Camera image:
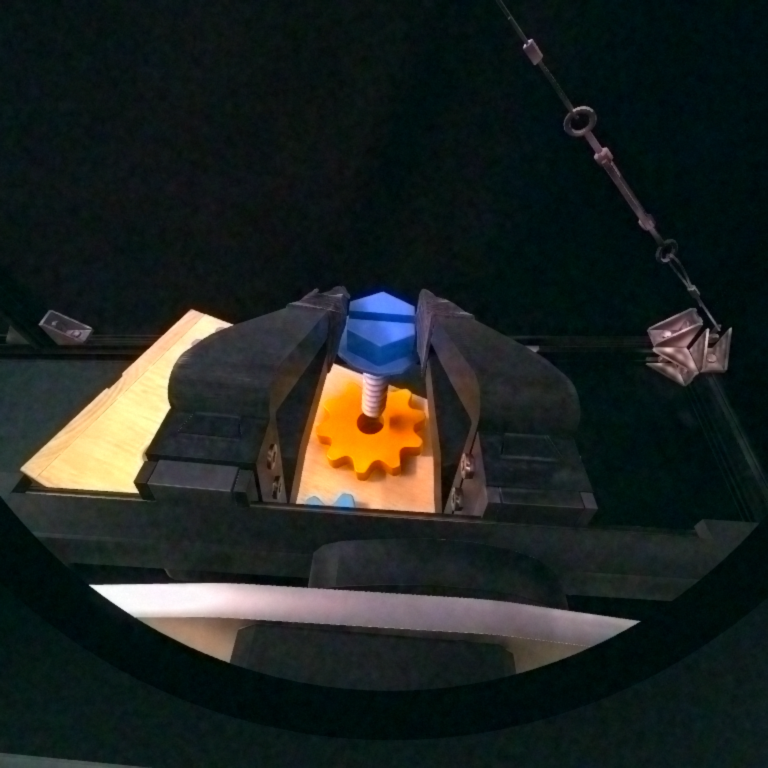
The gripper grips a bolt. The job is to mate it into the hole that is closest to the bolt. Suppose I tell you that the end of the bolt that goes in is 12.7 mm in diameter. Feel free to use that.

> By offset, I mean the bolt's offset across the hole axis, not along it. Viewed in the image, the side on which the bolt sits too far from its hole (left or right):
Right
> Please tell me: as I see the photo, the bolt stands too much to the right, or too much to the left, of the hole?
Too much to the right
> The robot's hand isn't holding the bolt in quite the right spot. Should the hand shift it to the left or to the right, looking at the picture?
It should shift it to the left.
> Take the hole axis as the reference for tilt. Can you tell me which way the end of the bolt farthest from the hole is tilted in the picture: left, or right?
Right
